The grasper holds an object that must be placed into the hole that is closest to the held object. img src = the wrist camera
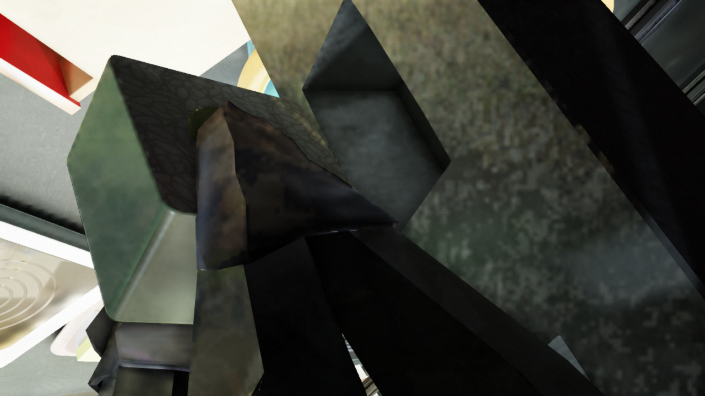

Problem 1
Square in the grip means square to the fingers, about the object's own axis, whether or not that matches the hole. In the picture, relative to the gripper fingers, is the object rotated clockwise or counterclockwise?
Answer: It's rotated counterclockwise.

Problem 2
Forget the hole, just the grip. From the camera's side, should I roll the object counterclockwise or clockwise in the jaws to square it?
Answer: clockwise

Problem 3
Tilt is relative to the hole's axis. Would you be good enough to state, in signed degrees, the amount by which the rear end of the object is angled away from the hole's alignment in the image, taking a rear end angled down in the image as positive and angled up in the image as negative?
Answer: -11.7°

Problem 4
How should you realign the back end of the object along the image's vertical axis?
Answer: Tilt it down

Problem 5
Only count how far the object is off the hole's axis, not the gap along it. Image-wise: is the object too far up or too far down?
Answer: Too far down

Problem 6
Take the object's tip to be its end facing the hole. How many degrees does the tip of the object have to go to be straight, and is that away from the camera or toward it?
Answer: 5.9°, toward the camera

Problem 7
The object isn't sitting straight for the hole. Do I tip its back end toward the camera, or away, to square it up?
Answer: Away

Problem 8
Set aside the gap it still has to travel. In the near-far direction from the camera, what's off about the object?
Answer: It's too far from the camera.

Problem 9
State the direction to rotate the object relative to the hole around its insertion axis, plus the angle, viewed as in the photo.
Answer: clockwise, 9.5°

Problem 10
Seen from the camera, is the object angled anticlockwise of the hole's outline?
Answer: Yes
